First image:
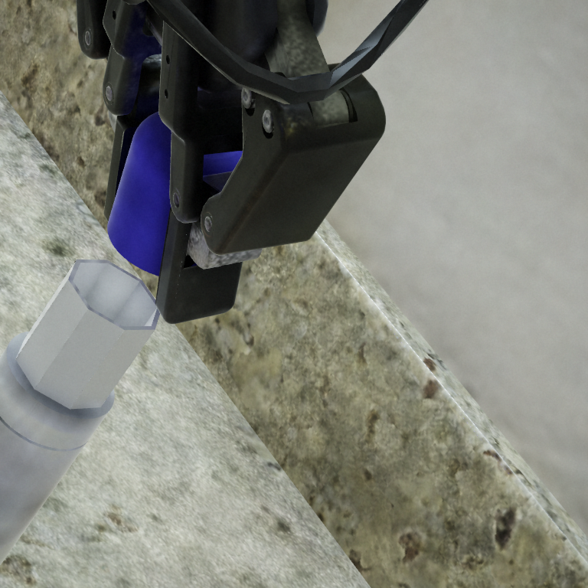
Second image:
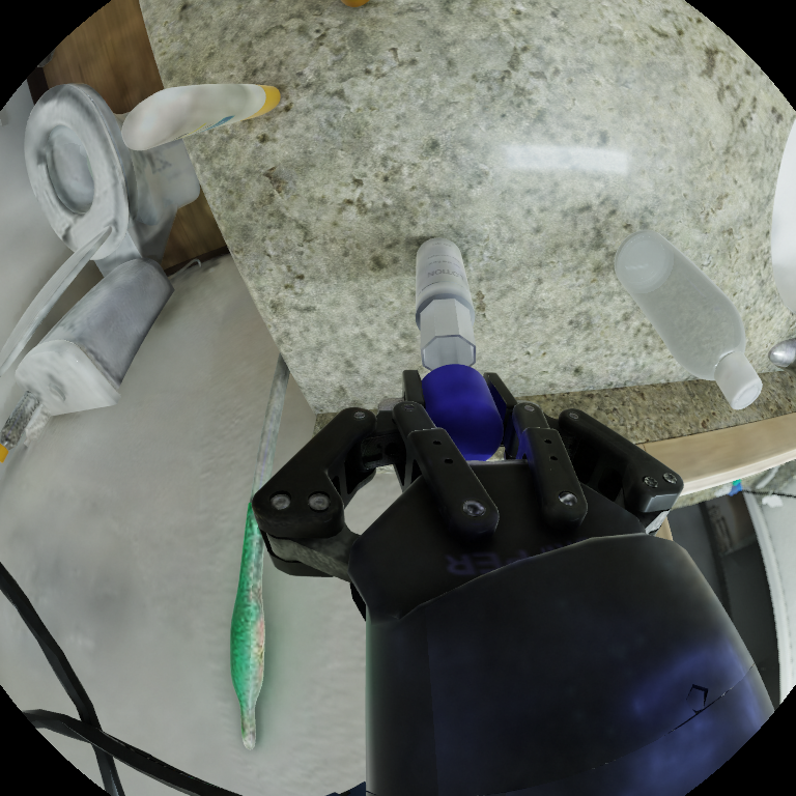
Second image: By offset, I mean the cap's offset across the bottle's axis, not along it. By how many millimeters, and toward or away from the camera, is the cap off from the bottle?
7.1 mm away from the camera.

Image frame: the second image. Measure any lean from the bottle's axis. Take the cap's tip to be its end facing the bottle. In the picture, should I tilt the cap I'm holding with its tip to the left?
No

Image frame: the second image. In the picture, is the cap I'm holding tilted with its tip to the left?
Yes

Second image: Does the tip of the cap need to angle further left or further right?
Further right

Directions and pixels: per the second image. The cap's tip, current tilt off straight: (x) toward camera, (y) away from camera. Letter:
y
